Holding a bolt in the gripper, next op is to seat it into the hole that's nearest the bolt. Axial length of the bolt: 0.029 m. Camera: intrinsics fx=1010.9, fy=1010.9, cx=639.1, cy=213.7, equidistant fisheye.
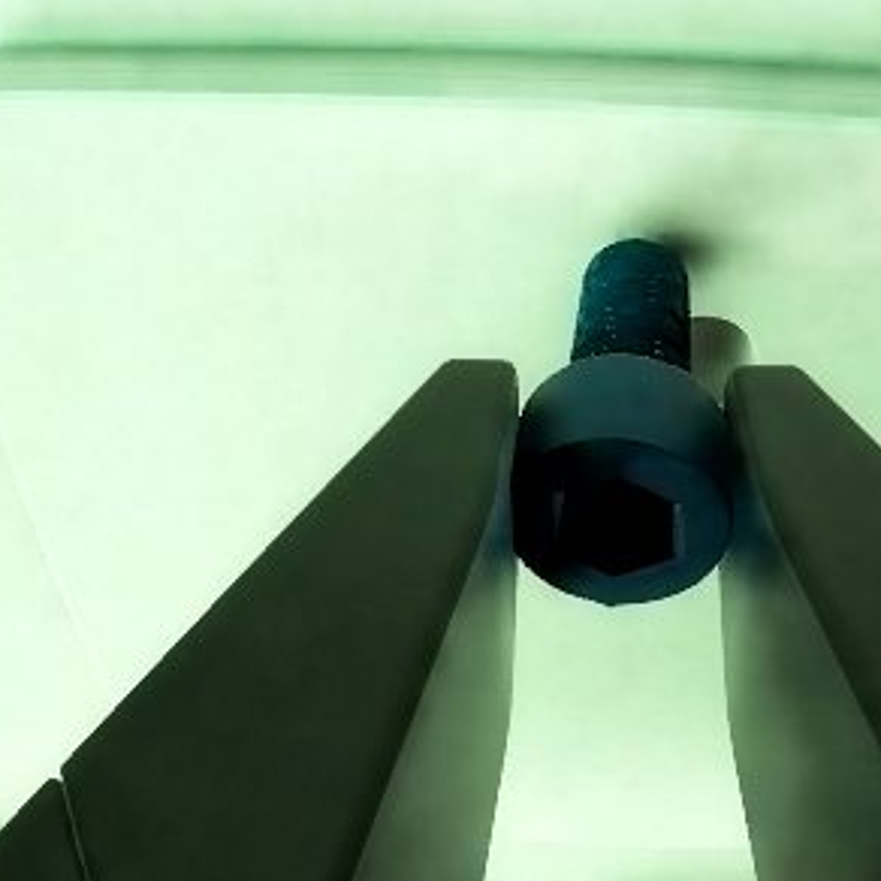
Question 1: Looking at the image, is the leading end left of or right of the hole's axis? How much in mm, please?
5.5 mm left
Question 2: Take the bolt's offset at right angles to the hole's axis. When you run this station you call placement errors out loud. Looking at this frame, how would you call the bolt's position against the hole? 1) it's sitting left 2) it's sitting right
1
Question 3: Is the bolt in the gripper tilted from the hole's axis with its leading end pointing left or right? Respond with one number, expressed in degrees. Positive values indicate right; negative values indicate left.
1
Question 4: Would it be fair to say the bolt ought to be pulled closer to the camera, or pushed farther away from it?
pushed
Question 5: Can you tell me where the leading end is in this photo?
[636, 281]
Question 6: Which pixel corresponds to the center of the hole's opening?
[703, 363]
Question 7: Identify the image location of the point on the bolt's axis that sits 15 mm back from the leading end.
[625, 393]
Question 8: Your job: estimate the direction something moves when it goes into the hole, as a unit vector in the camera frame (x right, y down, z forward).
[0.03, -0.42, 0.91]
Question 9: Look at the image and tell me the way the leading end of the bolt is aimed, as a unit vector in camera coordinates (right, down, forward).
[0.04, -0.43, 0.90]
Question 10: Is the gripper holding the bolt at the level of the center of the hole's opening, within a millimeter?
no
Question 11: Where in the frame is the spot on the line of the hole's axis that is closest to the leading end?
[704, 383]
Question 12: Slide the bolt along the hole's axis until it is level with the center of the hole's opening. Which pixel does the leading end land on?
[637, 263]
